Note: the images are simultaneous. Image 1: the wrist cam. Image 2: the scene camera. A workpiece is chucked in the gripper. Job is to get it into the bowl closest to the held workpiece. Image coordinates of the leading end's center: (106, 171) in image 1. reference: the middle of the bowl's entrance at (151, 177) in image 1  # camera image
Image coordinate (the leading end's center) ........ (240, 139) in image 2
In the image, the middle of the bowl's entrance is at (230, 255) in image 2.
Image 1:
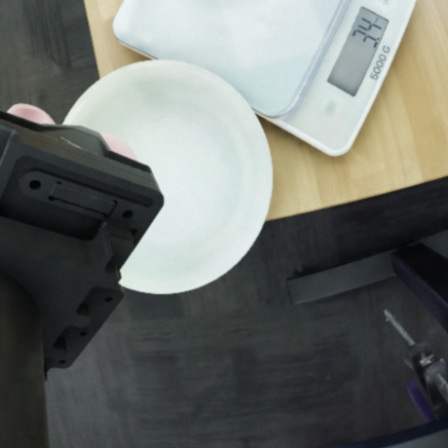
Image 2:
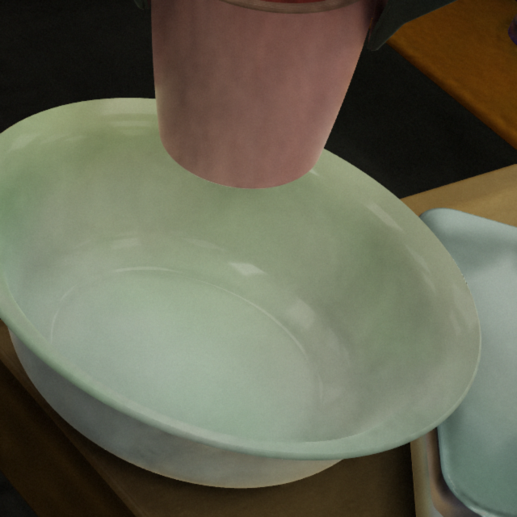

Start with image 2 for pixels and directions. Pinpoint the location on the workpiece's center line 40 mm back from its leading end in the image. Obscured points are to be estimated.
(258, 24)
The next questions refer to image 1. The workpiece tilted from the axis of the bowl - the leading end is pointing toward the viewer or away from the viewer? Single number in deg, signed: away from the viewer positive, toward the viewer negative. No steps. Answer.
-2
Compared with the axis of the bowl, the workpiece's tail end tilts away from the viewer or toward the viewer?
Away
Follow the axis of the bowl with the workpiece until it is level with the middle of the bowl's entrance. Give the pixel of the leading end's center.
(124, 171)
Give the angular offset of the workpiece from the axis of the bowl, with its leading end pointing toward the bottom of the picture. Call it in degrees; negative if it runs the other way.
-11
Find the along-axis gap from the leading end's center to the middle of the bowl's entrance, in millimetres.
27.7 mm
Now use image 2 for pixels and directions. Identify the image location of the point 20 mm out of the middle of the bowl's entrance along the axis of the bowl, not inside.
(251, 202)
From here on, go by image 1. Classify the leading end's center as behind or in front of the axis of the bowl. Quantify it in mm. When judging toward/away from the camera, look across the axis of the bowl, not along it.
Behind, 19.1 mm
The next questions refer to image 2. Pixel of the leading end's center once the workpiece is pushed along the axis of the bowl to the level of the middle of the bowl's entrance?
(212, 213)
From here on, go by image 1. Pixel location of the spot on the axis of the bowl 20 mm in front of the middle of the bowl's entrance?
(139, 178)
